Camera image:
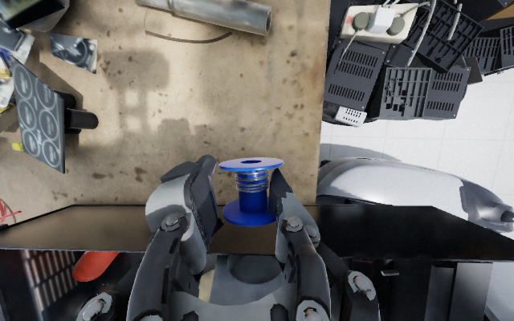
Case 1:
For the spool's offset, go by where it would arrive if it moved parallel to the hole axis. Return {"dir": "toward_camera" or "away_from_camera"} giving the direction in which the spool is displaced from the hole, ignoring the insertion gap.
{"dir": "toward_camera"}
